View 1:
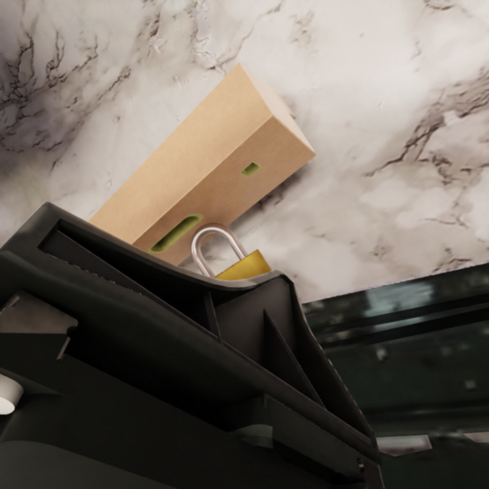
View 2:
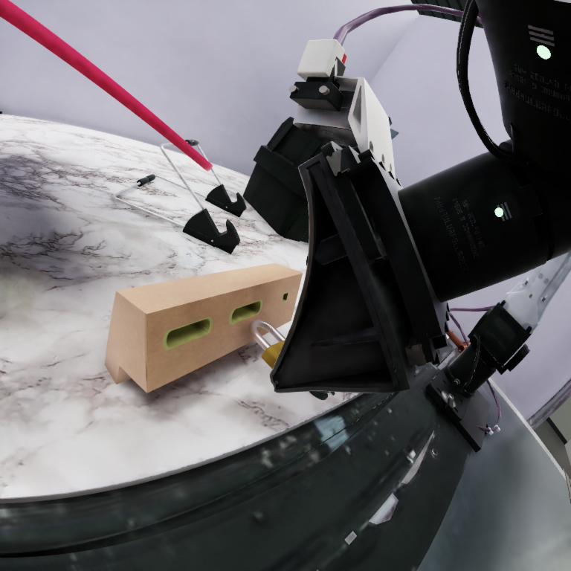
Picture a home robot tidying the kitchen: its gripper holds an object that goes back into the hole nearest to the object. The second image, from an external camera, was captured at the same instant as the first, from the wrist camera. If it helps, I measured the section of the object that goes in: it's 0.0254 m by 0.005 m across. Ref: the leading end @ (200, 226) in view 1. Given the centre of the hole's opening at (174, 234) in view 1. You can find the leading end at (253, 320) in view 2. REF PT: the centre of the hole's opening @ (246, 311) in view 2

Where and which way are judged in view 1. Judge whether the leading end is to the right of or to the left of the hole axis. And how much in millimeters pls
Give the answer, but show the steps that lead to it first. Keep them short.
Leading end at (200, 226), hole at (174, 234)
Gap along the axis ≈ 0.2 mm
Pushed straight in, it lands at (199, 226)
Its miss has a component of 26.2 px right
Scale that way ≈ 2.1 px/mm
Offset = 26.2 / 2.1 = 12.5 mm
Answer: right, 12.5 mm
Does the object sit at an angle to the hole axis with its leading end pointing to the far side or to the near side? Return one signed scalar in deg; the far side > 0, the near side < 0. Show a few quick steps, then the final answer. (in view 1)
If it were straight, the object would be seen about 63° from end-on
It's seen about 83° from end-on
Its back end leans 83 - 63 = 20° to the far side, so its leading end points to the near side
Answer: -20
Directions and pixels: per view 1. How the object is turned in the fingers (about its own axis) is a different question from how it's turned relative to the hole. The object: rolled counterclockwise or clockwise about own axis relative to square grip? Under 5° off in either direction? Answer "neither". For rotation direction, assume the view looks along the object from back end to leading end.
clockwise
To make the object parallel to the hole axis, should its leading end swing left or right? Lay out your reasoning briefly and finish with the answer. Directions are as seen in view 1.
Leading end at (200, 226)
30 mm back along its center line: (234, 278)
If it were straight, that would be at (225, 280)
The difference has a component of 10.3 px right
At about 2.13 px/mm, that's 10.3 / 2.13 = 4.8 mm
Its back end leans asin(4.8 / 30) = 9° that way, so its leading end points left
Answer: right
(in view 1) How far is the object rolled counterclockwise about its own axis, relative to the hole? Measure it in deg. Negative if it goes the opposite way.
-7
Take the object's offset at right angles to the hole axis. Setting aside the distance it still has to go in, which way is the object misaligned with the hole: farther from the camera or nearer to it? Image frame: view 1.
Farther
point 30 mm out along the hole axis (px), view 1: (198, 290)
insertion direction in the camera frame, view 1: [-0.43, -0.83, 0.35]
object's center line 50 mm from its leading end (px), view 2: (305, 374)
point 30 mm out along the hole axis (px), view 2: (286, 330)
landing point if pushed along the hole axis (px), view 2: (252, 320)
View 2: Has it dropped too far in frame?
Yes
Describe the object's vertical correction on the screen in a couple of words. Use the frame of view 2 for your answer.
Move it up
